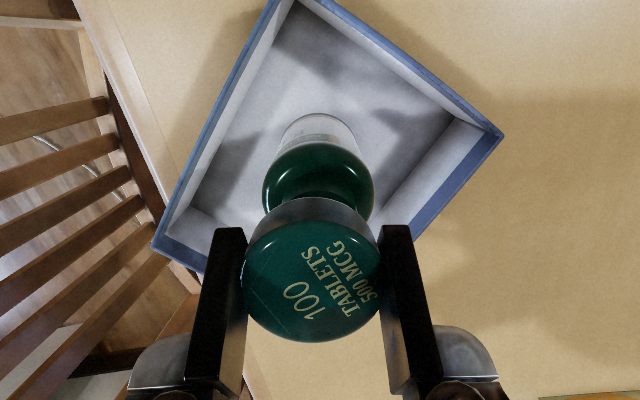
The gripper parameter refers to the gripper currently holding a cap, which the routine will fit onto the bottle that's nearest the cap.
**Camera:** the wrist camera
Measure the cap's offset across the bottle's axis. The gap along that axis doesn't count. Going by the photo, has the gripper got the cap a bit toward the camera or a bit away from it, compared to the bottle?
A bit toward the camera, 1.9 mm.
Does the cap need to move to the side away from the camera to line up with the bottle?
Yes
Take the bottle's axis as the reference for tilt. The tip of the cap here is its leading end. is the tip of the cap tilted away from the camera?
yes
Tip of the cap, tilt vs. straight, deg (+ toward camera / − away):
-2°
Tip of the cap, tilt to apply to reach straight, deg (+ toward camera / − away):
2°
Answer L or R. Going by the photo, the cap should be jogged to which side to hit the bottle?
R
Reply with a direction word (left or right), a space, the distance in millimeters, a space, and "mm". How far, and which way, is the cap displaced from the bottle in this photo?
left 1.8 mm
